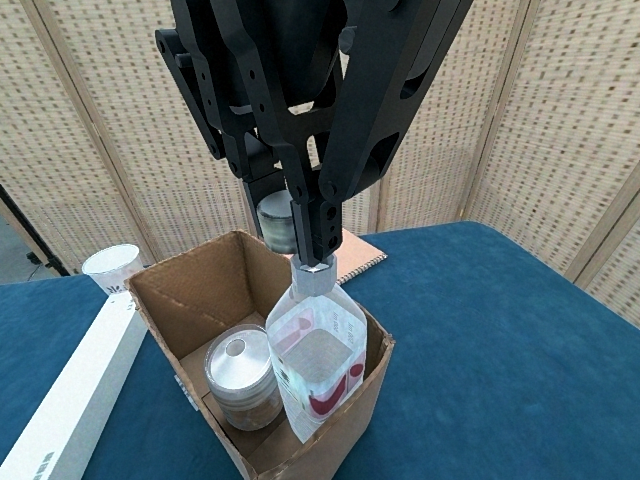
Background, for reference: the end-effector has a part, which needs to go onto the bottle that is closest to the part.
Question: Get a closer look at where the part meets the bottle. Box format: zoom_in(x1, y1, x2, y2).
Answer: zoom_in(220, 170, 360, 310)
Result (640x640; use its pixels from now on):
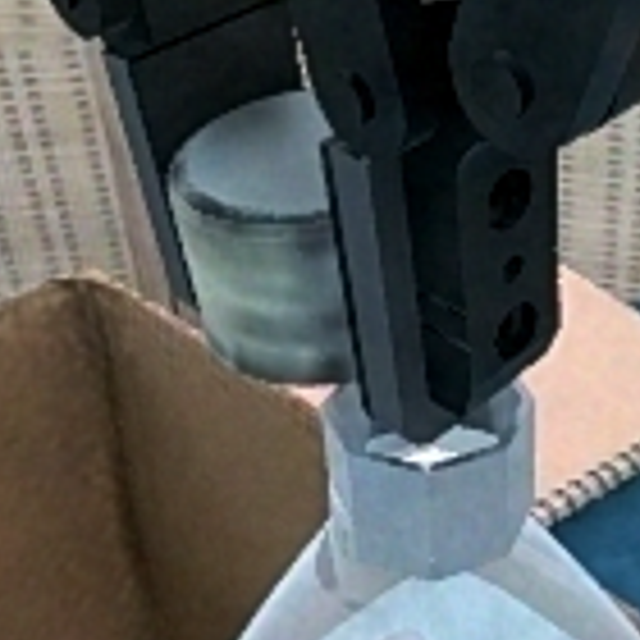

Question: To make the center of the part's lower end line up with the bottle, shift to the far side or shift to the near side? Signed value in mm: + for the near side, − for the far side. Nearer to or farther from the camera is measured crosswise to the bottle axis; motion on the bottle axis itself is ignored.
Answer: 6.2

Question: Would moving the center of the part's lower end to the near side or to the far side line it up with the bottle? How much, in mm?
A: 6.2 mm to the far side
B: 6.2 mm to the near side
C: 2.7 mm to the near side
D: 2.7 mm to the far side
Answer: B

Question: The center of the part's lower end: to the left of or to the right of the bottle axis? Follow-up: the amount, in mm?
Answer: 10.0 mm left

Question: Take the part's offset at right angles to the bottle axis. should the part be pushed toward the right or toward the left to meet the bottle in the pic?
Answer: toward the right
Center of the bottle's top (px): (427, 401)
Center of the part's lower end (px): (335, 301)
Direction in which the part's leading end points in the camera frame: [0.09, 0.79, 0.60]
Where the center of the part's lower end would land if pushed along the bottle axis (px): (344, 379)
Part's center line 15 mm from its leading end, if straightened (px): (323, 191)
